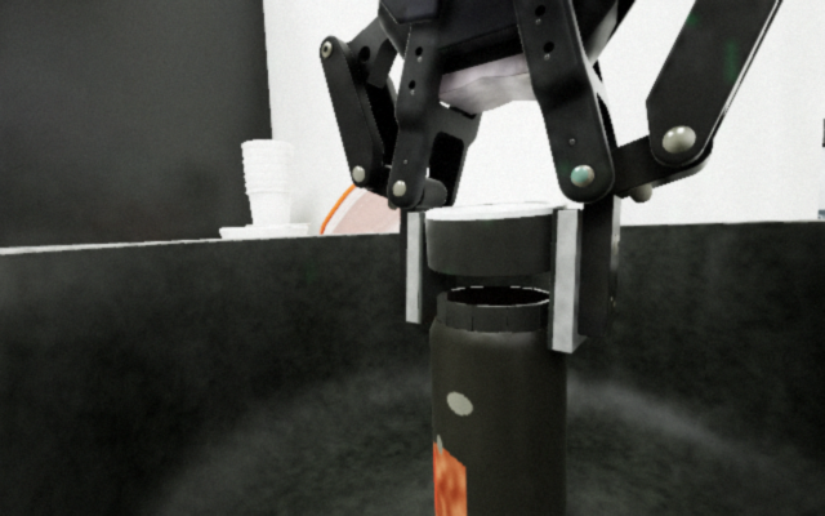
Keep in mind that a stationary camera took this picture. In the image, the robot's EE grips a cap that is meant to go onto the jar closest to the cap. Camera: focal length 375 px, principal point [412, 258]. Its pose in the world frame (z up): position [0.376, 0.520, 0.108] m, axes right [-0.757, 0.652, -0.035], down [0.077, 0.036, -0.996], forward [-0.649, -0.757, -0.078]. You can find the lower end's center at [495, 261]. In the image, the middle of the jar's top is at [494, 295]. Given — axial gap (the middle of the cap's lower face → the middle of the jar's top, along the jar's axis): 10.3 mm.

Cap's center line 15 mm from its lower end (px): [493, 212]

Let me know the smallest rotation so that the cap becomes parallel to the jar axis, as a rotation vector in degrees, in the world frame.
[3, -5, 0]
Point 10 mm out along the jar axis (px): [494, 262]
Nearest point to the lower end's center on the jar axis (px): [494, 261]

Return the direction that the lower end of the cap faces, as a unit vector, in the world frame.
[-0.09, -0.05, -0.99]

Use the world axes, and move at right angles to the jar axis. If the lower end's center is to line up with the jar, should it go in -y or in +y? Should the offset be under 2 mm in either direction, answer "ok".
ok
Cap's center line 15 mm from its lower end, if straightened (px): [494, 212]
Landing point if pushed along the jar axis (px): [496, 294]

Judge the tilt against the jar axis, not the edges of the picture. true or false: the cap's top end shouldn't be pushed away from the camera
false

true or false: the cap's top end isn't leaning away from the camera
true
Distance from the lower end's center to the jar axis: 0.4 mm
